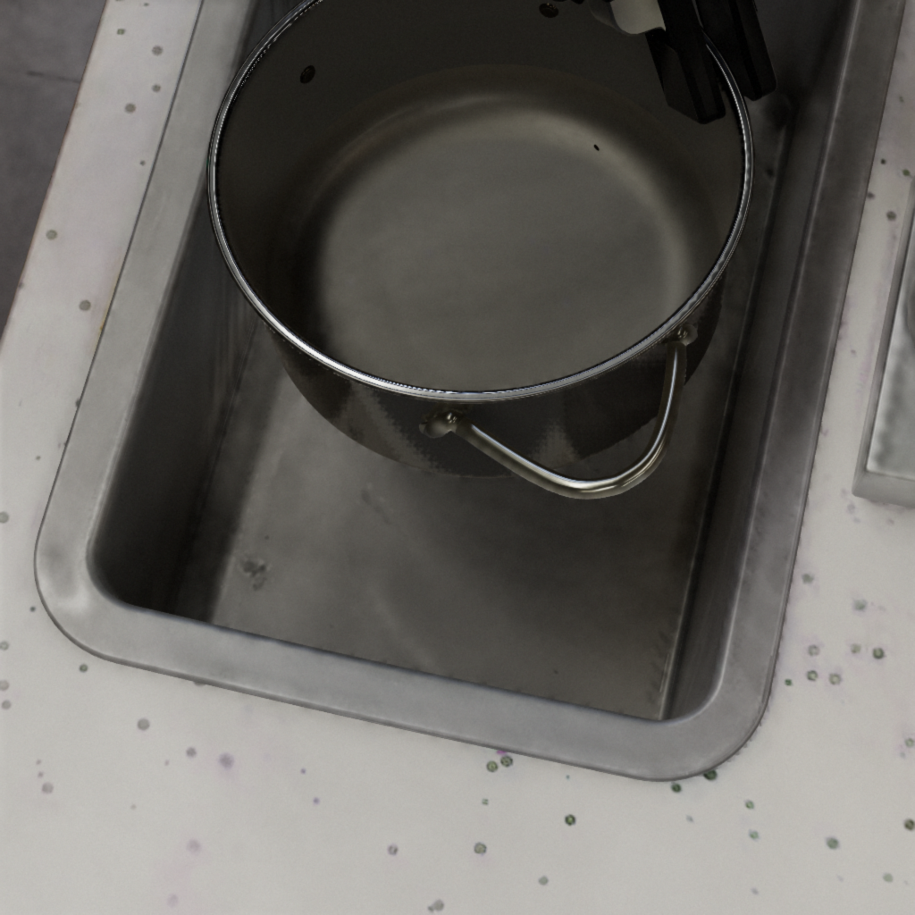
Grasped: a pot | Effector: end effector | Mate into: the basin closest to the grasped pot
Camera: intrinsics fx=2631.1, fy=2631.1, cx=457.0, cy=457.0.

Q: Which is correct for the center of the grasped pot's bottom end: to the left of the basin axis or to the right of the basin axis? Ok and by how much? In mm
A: Right, 1.4 mm

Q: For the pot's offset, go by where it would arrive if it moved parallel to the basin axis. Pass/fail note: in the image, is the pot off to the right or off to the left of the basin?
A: Off to the right

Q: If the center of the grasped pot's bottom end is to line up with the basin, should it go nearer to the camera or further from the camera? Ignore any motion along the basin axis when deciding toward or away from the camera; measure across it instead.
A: Further

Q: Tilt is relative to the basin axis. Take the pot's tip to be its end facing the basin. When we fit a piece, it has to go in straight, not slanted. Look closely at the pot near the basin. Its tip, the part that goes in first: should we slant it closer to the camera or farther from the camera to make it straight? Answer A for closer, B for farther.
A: B

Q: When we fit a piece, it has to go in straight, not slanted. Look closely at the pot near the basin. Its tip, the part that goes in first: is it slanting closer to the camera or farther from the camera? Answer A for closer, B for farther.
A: A

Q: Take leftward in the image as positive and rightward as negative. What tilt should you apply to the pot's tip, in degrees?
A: 3°
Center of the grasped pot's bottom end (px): (494,287)
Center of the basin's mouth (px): (489,258)
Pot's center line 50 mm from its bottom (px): (482,184)
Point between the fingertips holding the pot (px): (724,96)
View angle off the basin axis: 25 degrees
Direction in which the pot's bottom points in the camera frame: [0.07, 0.44, 0.90]
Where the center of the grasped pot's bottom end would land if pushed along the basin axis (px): (494,298)
